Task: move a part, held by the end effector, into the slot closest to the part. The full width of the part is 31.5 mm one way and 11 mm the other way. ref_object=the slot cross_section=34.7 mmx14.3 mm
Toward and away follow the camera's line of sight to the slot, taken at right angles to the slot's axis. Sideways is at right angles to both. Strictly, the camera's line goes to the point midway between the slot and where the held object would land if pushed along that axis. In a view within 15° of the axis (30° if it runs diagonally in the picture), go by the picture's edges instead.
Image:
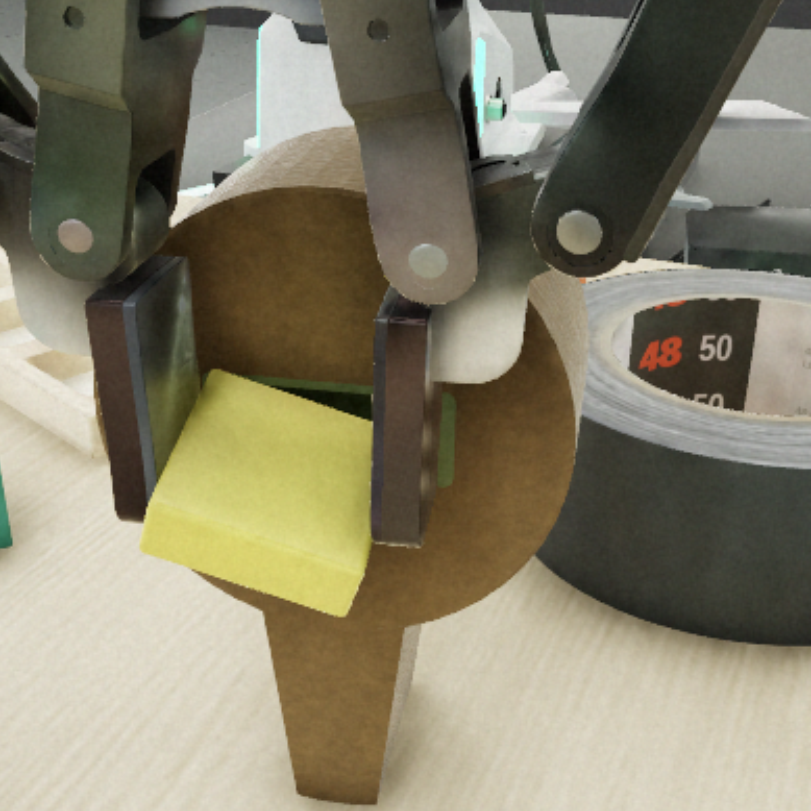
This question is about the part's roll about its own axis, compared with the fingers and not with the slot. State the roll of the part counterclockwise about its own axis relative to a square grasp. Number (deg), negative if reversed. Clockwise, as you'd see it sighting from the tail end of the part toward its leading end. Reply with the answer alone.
-18

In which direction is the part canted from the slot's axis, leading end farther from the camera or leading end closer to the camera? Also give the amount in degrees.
11° closer

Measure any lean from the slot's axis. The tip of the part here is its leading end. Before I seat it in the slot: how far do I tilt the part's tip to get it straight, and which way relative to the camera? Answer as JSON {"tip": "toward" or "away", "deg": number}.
{"tip": "away", "deg": 11}

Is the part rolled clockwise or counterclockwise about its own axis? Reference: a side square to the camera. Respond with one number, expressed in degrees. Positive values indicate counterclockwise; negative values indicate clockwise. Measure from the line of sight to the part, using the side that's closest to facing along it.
1

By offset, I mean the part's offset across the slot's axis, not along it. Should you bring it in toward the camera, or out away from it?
Out away from it

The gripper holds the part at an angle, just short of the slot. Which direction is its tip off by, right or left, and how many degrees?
Left, 7 degrees

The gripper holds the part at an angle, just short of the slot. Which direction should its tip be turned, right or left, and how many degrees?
Right, 7 degrees

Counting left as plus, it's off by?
5 mm

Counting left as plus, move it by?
-5 mm

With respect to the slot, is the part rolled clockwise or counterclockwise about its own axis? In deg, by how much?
19° clockwise

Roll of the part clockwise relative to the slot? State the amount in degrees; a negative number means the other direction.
19

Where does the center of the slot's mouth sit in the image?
(327, 429)

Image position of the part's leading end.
(300, 421)

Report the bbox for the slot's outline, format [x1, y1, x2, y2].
[223, 381, 432, 477]

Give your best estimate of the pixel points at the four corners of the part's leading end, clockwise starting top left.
(212, 364), (402, 429), (383, 475), (199, 413)

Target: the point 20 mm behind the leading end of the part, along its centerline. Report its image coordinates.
(269, 506)

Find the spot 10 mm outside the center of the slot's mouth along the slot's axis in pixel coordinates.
(312, 458)

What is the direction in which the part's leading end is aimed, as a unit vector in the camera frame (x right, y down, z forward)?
[0.15, -0.65, 0.75]

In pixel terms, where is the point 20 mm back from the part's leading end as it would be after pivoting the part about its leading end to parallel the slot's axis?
(265, 481)

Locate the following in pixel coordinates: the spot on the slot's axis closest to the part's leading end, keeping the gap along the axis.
(320, 443)

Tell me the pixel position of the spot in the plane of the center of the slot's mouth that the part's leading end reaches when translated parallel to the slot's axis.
(307, 408)

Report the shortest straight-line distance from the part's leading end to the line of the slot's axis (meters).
0.005
